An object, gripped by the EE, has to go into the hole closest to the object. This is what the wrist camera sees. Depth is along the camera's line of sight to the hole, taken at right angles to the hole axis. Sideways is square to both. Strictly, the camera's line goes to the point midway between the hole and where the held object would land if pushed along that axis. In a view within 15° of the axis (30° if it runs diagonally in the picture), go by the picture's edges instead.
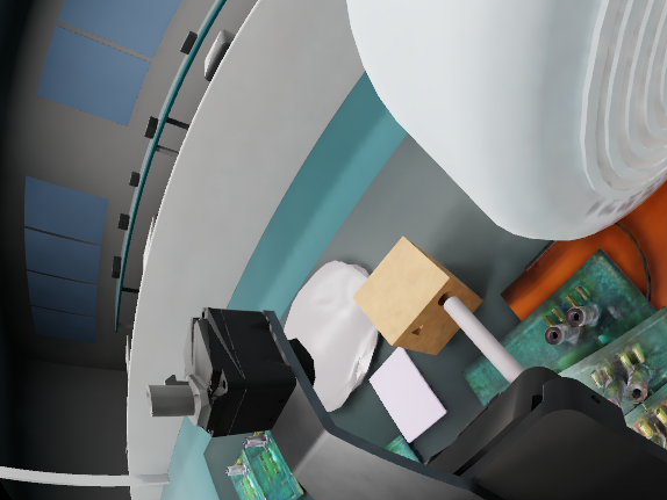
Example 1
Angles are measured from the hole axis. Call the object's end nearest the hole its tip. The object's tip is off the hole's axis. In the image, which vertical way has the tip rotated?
Up
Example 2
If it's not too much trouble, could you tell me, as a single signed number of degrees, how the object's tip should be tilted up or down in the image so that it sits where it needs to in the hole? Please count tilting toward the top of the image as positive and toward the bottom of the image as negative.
-5°
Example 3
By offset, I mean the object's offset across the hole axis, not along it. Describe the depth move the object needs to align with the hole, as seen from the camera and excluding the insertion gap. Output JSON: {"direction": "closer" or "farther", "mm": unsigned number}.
{"direction": "farther", "mm": 8.3}
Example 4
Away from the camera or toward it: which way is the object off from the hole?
toward
